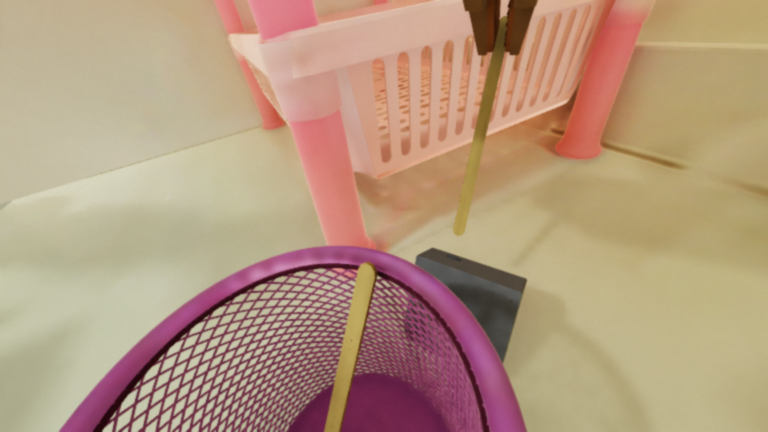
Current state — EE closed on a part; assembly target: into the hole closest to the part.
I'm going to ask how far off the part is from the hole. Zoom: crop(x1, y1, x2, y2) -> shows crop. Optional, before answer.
crop(410, 190, 520, 300)
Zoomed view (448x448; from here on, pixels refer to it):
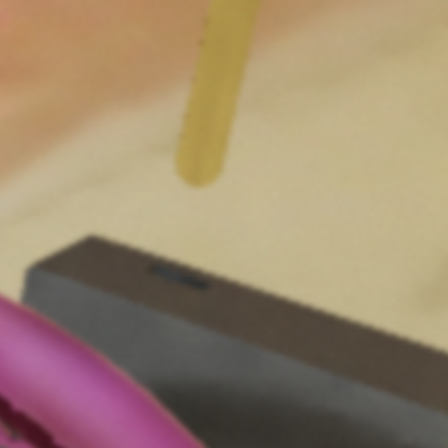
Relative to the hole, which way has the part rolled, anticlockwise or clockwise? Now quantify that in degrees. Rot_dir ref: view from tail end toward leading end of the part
Hard to tell from this view: probably between 13° anticlockwise and 54° anticlockwise. A closer look or another angle would help.
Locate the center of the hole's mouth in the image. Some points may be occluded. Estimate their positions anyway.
x=178, y=277
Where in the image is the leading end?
x=193, y=185
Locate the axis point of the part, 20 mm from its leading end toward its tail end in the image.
x=228, y=29
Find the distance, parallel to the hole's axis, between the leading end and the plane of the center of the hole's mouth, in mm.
12.2 mm
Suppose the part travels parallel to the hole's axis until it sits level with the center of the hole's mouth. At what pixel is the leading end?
x=174, y=275
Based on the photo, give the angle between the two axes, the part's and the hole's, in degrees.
8°
